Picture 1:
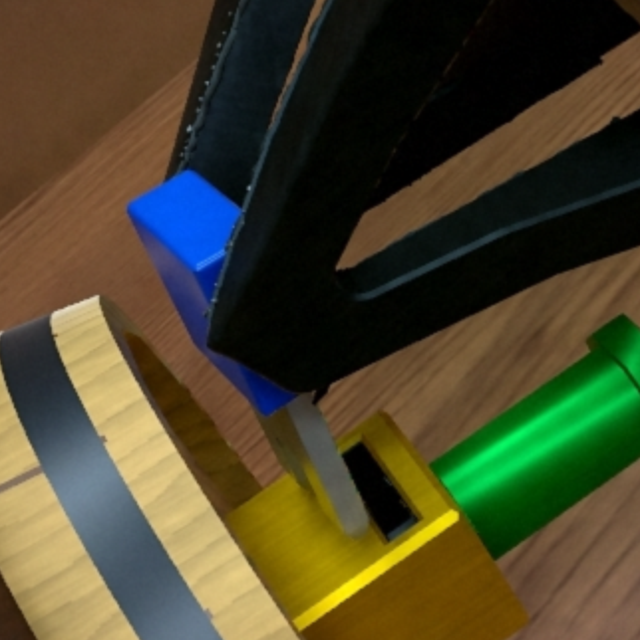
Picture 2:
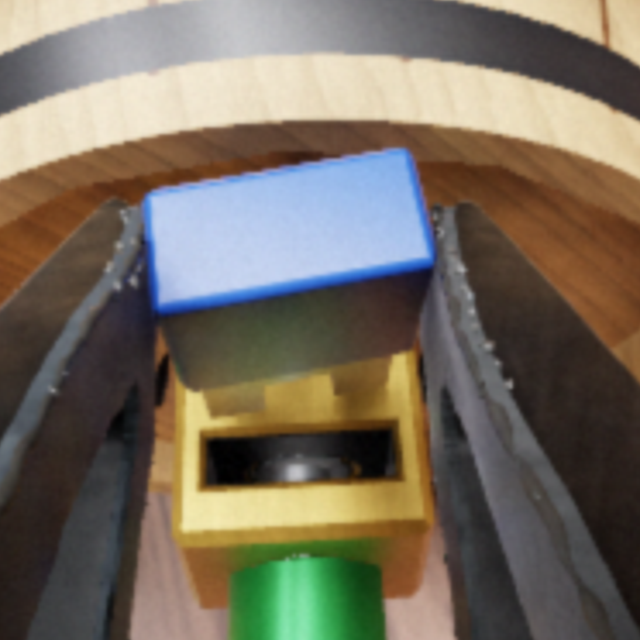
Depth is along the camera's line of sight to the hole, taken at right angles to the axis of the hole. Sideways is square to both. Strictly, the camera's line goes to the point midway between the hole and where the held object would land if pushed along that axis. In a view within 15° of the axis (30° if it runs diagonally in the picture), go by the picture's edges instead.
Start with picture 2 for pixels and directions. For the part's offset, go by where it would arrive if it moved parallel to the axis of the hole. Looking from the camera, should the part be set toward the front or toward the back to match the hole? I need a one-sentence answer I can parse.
It should be set toward the front.
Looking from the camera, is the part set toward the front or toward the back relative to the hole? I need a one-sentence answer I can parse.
It is set toward the back.
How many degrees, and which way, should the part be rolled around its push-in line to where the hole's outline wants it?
7° clockwise.
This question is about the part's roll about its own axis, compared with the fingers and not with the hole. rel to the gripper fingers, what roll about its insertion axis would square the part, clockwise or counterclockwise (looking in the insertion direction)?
clockwise
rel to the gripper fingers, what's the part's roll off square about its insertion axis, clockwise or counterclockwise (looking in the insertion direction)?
counterclockwise
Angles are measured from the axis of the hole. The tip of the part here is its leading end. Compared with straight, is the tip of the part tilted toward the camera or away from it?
The tip is tilted 8° away from the camera.
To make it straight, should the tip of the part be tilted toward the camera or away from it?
The tip should be tilted 8° toward the camera.
